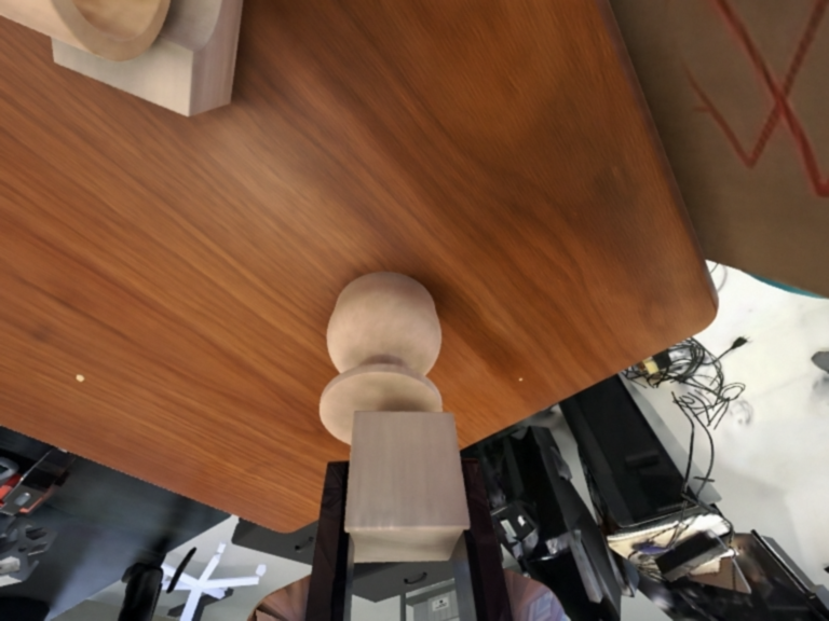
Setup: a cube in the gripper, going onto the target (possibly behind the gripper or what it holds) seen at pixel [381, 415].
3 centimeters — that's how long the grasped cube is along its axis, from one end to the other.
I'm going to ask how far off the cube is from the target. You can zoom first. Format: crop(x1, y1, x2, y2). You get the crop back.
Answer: crop(250, 300, 510, 560)
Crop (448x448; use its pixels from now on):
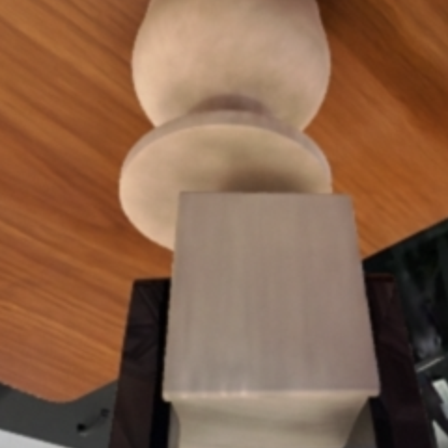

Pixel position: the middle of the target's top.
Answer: (226, 199)

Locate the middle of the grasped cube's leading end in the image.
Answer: (258, 233)

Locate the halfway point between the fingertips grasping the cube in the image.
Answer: (261, 305)

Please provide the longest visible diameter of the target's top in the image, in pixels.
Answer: 214 px

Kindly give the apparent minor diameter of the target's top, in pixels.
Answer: 135 px

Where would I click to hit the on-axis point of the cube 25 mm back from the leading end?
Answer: (260, 391)

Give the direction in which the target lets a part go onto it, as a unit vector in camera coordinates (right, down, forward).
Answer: [-0.04, -0.58, 0.81]

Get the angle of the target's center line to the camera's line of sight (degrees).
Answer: 52°

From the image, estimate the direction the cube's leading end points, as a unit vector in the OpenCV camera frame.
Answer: [-0.04, -0.68, 0.73]

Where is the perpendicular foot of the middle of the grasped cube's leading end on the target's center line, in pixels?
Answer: (224, 242)

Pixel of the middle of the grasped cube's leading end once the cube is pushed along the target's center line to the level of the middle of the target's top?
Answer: (258, 191)

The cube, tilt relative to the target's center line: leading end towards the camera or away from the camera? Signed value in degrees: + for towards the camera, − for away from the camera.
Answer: 7

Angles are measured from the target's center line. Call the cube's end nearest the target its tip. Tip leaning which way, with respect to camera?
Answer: Toward the camera.

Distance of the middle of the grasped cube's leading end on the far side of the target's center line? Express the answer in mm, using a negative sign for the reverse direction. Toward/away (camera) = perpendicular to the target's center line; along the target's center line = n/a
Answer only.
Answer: -2.6

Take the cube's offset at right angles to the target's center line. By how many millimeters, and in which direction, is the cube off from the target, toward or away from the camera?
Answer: 2.6 mm toward the camera

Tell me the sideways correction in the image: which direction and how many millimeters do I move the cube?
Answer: Left, 6.1 mm

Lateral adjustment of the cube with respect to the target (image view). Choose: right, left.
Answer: Left

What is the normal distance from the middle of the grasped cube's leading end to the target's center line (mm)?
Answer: 6.6 mm
